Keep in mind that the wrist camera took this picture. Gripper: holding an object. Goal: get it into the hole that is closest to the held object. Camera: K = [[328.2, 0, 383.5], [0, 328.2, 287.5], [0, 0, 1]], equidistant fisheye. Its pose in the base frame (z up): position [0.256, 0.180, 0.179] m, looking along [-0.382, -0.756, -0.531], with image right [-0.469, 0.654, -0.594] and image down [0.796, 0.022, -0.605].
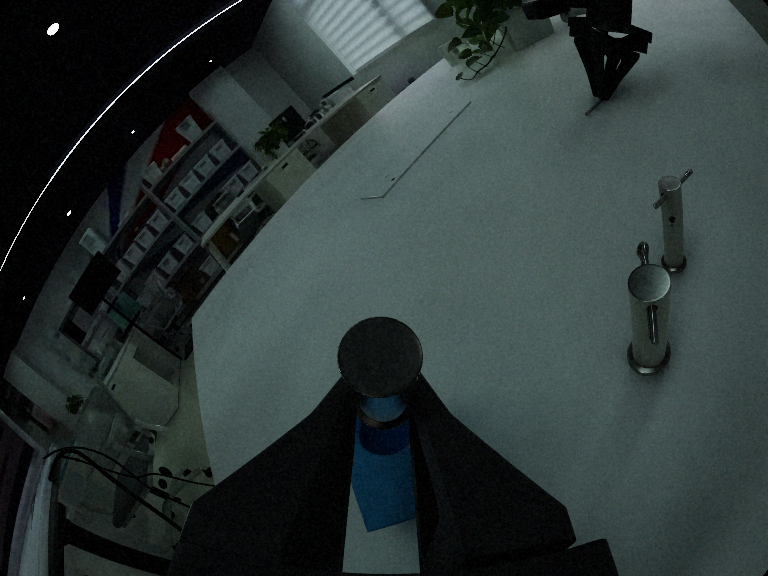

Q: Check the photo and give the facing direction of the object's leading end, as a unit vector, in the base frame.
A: [0.04, -0.65, -0.76]
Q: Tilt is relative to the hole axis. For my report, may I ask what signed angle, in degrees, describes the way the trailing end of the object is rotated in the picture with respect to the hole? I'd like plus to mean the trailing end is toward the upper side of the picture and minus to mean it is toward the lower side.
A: -5°
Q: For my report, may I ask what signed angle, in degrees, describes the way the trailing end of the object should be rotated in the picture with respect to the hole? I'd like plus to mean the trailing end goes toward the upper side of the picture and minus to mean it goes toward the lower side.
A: +5°
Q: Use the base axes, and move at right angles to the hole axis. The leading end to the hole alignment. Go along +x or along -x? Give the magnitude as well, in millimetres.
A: 7 mm +x
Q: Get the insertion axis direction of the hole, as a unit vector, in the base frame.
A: [0.12, -0.61, -0.78]
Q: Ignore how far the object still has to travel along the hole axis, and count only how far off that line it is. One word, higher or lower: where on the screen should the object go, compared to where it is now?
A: lower
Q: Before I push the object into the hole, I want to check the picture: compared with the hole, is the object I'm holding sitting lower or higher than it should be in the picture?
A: higher
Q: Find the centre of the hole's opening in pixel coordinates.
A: [384, 424]
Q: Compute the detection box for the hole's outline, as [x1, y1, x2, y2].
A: [352, 394, 415, 455]
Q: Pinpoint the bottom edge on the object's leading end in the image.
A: [383, 430]
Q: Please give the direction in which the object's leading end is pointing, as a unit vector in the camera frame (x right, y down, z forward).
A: [0.01, 0.47, 0.88]
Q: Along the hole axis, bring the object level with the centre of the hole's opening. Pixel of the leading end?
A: [383, 406]
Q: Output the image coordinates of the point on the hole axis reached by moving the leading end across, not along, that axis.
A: [383, 418]
